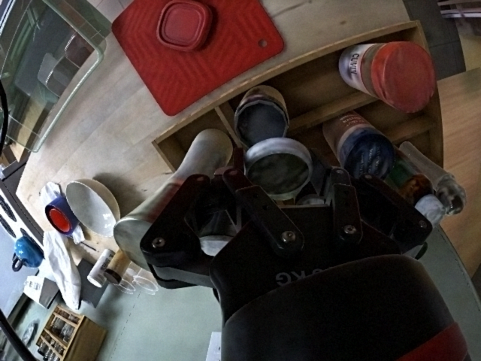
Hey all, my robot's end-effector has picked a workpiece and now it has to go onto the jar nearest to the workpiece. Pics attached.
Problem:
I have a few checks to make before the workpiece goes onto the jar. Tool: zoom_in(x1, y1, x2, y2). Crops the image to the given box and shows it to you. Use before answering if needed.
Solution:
zoom_in(180, 40, 340, 200)
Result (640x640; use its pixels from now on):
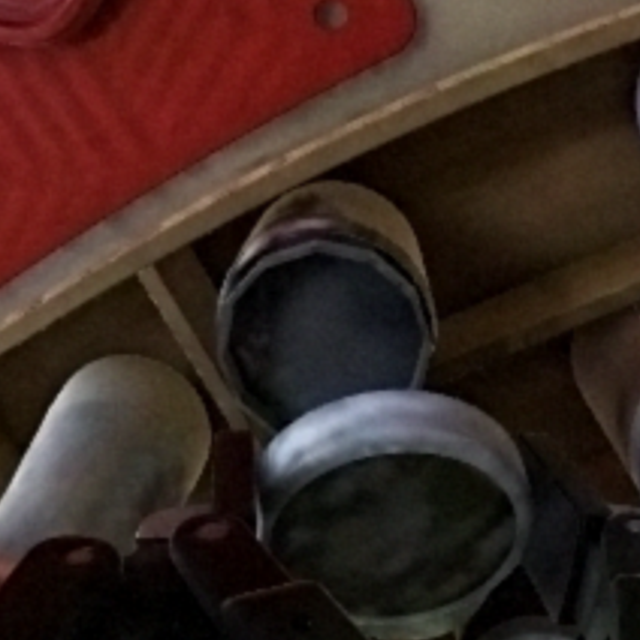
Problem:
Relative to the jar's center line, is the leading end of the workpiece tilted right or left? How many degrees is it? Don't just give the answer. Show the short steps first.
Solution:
Leading end at [386, 497]
10 mm back along its center line: [392, 535]
If it were straight, that would be at [387, 522]
The difference has a component of 6.0 px right
At about 5.38 px/mm, that's 6.0 / 5.38 = 1.1 mm
Its back end leans asin(1.1 / 10) = 6° that way, so its leading end points left
Answer: left, 6 degrees
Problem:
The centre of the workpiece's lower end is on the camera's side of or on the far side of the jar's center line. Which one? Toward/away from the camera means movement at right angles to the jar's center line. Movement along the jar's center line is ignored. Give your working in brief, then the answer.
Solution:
Leading end at [386, 497], jar at [322, 351]
Gap along the axis ≈ 36.8 mm
Pushed straight on, it lands at [383, 423]
Its miss has a component of 69.1 px away from the camera
Scale that way ≈ 4.06 px/mm
Offset = 69.1 / 4.06 = 17.0 mm
Answer: far side
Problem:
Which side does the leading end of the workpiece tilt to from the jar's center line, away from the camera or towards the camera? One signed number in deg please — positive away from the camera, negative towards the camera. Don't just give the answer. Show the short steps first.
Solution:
Leading end at [386, 497]
10 mm back along its center line: [392, 535]
If it were straight, that would be at [387, 522]
The difference has a component of 14.3 px away from the camera
At about 4.66 px/mm, that's 14.3 / 4.66 = 3.1 mm
Its back end leans asin(3.1 / 10) = 18° that way, so its leading end points towards the camera
Answer: -18
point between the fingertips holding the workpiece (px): [380, 469]
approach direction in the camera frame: [0.13, -0.54, 0.83]
